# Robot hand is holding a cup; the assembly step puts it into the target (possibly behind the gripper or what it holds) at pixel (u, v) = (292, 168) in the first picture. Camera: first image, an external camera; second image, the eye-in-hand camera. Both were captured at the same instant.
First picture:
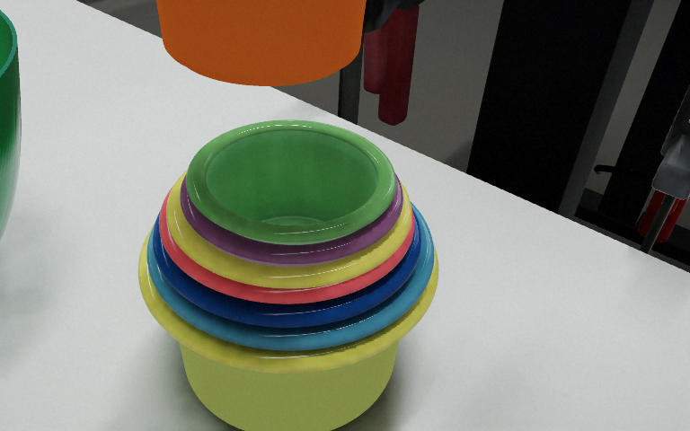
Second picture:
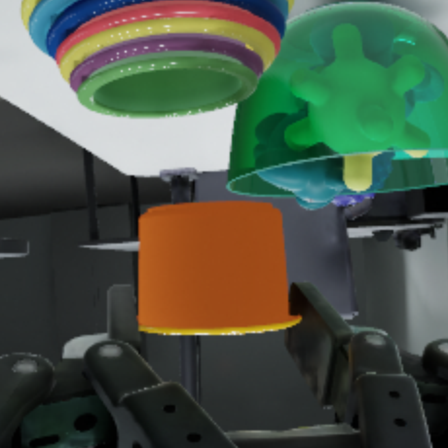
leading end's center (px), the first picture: [263, 51]
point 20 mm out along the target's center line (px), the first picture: [293, 100]
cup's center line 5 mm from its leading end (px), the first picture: [263, 28]
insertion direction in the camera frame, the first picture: [-0.06, 0.79, 0.62]
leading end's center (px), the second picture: [209, 207]
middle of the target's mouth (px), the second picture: [168, 95]
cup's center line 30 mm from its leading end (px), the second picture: [213, 309]
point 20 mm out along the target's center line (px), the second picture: [174, 159]
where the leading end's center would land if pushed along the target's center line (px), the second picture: [198, 92]
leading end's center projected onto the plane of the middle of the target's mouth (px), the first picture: [266, 182]
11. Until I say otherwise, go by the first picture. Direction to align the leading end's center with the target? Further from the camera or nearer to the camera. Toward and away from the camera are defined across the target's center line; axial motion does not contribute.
further
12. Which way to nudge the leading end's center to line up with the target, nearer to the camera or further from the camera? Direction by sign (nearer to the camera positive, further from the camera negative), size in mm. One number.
-6.4
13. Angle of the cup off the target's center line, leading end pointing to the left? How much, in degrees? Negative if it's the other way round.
0
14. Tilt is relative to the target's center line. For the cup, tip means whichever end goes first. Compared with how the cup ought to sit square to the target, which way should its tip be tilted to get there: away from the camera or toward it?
Away from the camera
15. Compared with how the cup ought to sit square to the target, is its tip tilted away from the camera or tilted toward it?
Toward it
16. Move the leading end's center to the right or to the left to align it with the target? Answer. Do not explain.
right
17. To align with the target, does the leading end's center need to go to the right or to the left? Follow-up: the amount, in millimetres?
right, 6.7 mm
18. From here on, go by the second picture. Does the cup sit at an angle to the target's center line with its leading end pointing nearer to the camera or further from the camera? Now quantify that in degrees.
nearer, 1°
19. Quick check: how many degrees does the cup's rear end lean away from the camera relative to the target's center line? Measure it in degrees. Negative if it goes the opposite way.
1
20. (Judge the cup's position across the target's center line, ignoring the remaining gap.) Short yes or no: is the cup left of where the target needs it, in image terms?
No
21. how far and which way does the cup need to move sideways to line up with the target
9.2 mm left
